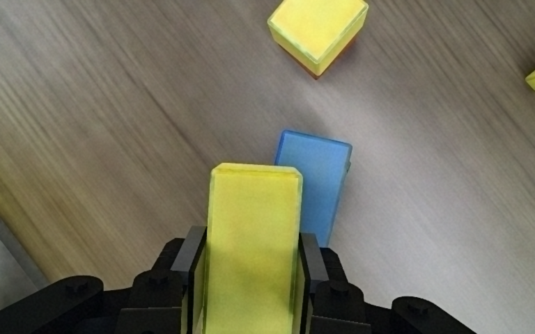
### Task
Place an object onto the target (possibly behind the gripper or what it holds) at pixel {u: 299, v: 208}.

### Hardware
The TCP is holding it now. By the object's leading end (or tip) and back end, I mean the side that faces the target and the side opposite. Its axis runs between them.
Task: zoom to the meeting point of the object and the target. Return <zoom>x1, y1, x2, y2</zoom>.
<zoom>60, 24, 370, 334</zoom>
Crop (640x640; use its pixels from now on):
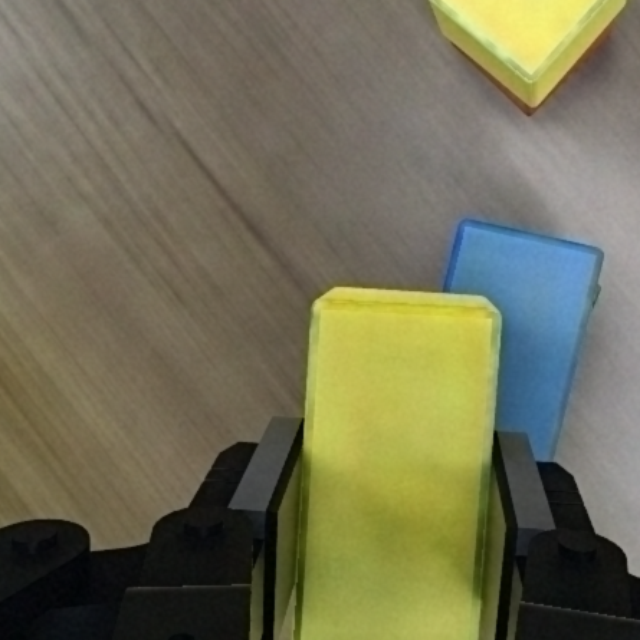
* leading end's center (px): x=398, y=455
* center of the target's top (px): x=495, y=380
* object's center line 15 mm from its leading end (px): x=396, y=477
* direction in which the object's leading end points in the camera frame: [-0.01, -0.07, 1.00]
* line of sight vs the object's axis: 14°
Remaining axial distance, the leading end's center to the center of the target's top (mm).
Unclear when looking along the axis: probably 6 to 26 mm. A side view would settle it.
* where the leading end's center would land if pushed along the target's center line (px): x=410, y=439
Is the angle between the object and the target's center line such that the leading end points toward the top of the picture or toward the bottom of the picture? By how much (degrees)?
up, 1°
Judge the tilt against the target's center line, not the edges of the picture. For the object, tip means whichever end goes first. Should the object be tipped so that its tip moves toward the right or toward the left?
Its tip should move toward the right.
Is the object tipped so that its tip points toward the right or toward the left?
Its tip points toward the left.
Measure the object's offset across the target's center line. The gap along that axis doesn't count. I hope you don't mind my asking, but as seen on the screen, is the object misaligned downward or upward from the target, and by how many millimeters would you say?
Downward, 12.2 mm
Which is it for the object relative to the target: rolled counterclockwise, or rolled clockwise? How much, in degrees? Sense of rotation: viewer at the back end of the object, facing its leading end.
counterclockwise, 9°
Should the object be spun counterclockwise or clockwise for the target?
Clockwise
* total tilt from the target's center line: 8°
